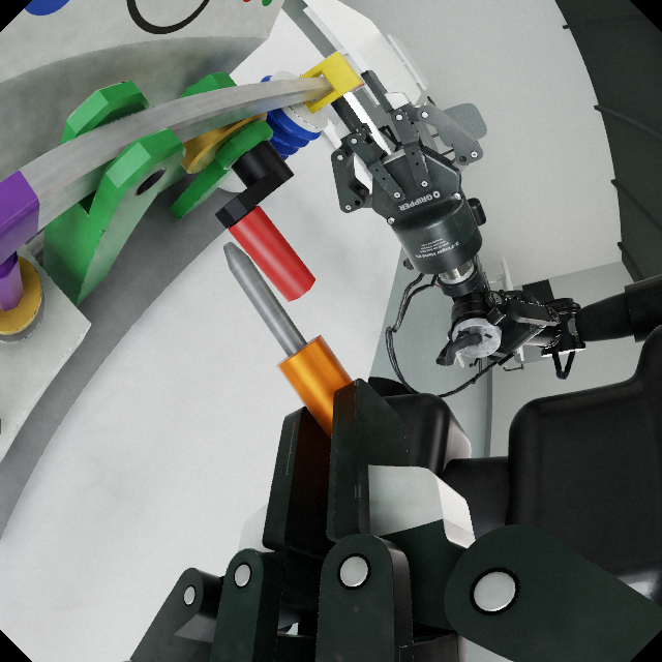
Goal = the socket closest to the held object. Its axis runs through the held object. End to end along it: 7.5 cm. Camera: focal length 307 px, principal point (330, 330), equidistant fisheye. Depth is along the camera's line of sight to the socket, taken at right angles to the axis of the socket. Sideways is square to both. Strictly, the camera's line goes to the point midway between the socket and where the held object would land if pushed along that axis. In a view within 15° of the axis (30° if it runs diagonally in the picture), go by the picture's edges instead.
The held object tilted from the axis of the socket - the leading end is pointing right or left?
right

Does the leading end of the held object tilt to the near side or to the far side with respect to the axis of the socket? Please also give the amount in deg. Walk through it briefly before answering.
If it were straight, the held object would be seen about 95° from end-on
It's seen about 70° from end-on
Its tail end leans 95 - 70 = 25° to the near side, so its leading end points to the far side
Final answer: 25 deg to the far side

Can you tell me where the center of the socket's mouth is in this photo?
(150, 181)

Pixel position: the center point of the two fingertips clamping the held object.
(345, 416)

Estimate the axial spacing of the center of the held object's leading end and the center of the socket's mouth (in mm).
26.5

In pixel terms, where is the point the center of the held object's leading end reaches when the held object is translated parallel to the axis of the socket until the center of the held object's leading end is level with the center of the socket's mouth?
(166, 169)

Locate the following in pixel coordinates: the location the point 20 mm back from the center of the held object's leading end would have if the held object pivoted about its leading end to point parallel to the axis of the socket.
(273, 299)
